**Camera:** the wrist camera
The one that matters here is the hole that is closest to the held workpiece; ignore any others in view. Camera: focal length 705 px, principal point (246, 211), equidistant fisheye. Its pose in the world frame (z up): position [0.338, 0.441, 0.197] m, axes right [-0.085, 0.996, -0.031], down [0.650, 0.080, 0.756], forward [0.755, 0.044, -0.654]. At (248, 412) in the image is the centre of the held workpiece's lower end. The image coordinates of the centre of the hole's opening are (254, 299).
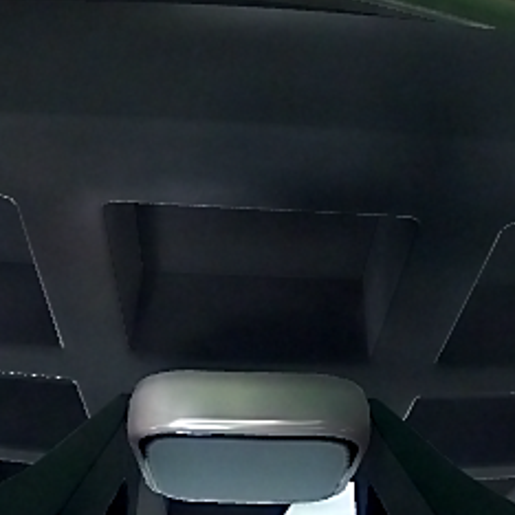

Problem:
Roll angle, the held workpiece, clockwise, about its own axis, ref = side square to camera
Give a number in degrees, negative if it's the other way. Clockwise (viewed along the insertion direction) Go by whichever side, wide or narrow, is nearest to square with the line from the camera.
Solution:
0
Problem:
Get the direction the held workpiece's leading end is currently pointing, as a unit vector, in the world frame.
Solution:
[-0.06, -0.01, -1.00]
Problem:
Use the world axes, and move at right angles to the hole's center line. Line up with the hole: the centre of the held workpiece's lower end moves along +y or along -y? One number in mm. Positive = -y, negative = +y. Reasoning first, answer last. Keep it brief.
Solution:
Move right ≈ 0.5 mm, along [-0.08, 1.00, 0.00]
Move to the far side ≈ 14.8 mm, along [1.00, 0.08, 0.00]
y: 0.5 × 1.0 + 14.8 × 0.08 = 1.7 mm
So: -1.7
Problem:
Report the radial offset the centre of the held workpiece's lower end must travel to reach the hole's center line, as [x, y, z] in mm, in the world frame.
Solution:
[14.7, 1.7, 0.0]
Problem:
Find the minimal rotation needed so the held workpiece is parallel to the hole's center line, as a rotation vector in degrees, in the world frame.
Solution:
[1, -3, 0]
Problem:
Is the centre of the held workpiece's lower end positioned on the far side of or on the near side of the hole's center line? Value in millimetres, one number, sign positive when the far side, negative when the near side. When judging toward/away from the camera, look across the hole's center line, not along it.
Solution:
-14.8
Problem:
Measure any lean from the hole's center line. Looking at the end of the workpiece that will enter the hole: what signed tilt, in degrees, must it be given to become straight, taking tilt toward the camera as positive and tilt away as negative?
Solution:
-3°
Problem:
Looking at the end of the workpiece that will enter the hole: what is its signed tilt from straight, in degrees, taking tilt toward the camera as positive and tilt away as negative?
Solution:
3°
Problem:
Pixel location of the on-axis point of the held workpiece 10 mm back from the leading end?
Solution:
(247, 467)
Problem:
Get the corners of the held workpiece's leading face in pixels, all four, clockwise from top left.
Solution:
(138, 359), (362, 365), (330, 449), (163, 445)
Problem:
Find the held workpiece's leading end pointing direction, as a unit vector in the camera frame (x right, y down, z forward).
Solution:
[0.02, -0.79, 0.61]
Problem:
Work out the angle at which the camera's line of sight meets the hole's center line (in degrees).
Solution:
56
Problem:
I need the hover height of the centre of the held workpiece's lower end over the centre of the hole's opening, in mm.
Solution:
33.4
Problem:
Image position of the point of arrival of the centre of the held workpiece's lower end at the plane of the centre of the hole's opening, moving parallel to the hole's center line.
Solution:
(253, 258)
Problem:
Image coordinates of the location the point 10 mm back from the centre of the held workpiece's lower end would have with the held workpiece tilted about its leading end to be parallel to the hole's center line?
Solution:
(246, 466)
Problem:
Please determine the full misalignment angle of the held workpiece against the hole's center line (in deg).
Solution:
4
